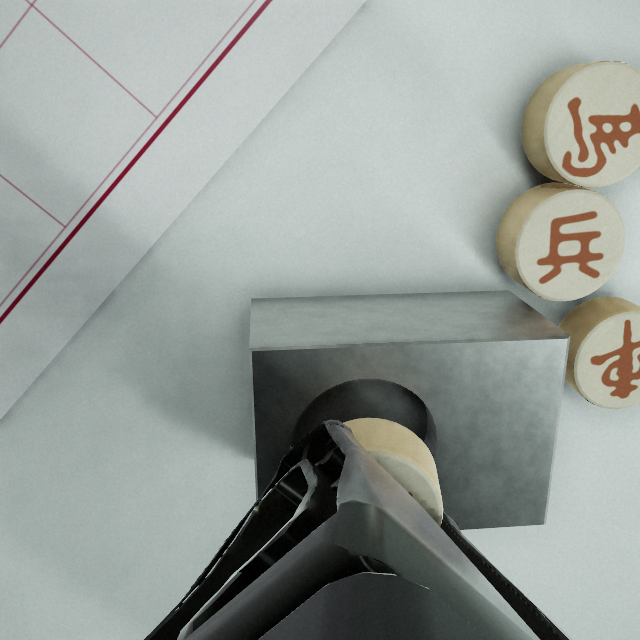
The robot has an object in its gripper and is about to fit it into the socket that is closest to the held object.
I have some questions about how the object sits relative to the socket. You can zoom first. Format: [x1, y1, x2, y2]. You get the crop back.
[280, 340, 530, 590]
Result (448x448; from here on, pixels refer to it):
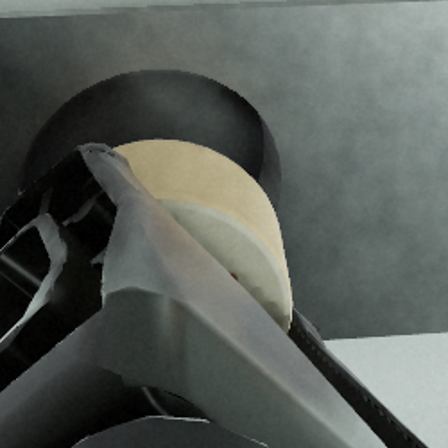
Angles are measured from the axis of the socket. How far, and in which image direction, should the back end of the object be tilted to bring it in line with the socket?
9° to the right
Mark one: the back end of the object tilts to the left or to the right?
left
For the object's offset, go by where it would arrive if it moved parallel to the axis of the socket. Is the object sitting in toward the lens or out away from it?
out
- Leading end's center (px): [161, 239]
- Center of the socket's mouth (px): [151, 190]
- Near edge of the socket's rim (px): [115, 75]
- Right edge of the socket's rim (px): [278, 152]
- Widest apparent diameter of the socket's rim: 264 px
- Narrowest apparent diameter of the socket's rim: 230 px
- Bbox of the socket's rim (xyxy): [18, 69, 280, 303]
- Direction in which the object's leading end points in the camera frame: [0.07, -0.33, 0.94]
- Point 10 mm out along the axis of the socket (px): [166, 241]
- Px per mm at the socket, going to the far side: 7.9
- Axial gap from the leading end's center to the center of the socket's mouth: 5.1 mm
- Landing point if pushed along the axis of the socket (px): [154, 213]
